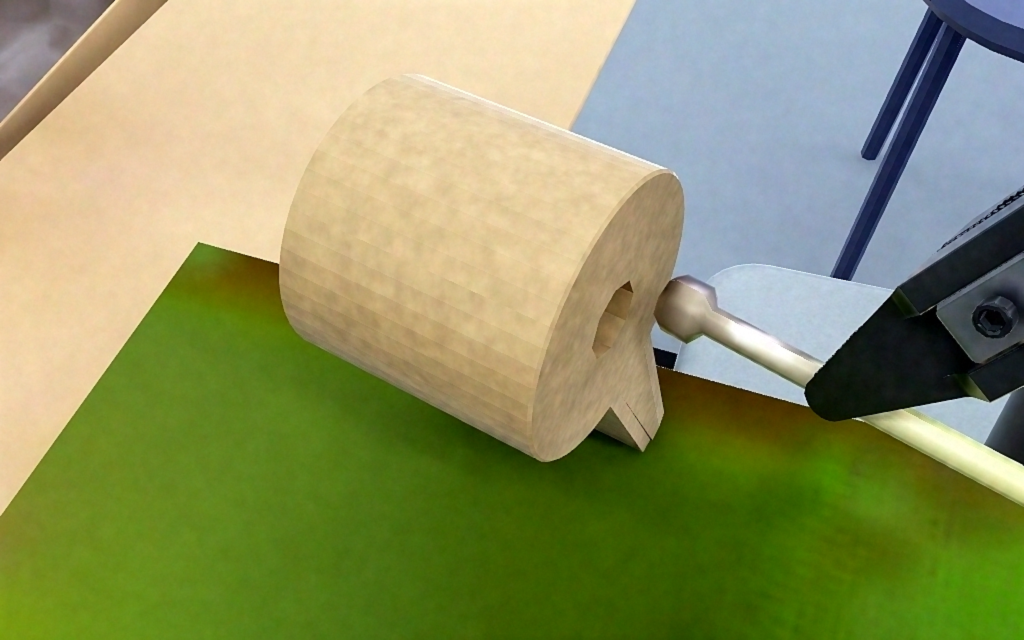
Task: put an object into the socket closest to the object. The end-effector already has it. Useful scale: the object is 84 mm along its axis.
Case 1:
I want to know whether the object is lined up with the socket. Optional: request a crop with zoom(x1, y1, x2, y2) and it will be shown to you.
zoom(560, 130, 870, 440)
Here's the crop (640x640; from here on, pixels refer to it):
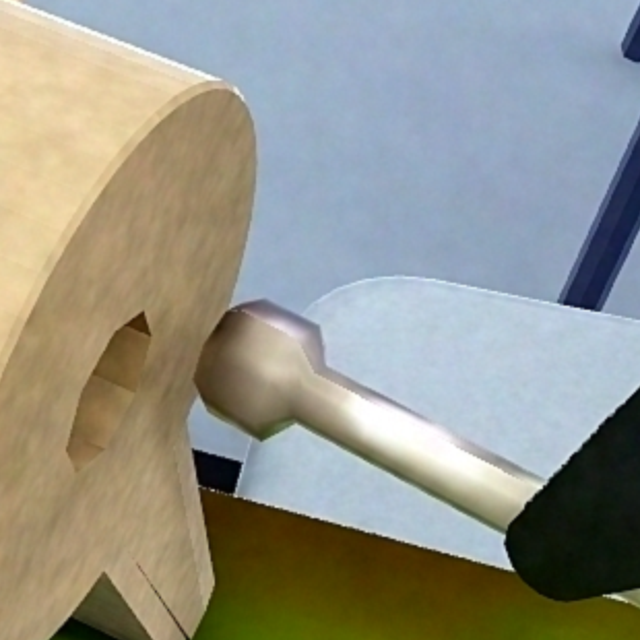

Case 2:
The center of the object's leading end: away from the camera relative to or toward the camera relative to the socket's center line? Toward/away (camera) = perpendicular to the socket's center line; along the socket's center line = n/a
away

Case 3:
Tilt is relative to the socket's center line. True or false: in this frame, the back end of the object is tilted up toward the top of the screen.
False

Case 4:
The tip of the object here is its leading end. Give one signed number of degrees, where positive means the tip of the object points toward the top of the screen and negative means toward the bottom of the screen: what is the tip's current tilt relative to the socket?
4

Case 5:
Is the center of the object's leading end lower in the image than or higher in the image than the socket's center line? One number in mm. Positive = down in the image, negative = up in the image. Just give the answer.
-7.4

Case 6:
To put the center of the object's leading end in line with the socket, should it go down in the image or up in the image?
down

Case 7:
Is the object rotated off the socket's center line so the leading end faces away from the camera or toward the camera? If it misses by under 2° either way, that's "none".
away

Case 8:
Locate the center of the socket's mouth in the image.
(109, 392)

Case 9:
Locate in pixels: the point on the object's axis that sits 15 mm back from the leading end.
(371, 426)

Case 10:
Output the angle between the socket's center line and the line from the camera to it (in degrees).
73°

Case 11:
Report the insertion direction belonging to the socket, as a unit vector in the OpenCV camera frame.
[-0.84, -0.39, 0.37]

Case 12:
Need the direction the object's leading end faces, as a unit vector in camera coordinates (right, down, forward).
[-0.77, -0.45, 0.44]

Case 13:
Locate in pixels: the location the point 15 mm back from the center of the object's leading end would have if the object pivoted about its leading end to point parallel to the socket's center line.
(381, 416)

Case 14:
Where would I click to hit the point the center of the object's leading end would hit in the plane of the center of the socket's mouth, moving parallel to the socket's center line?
(165, 323)

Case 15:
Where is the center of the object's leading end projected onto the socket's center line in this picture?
(168, 418)
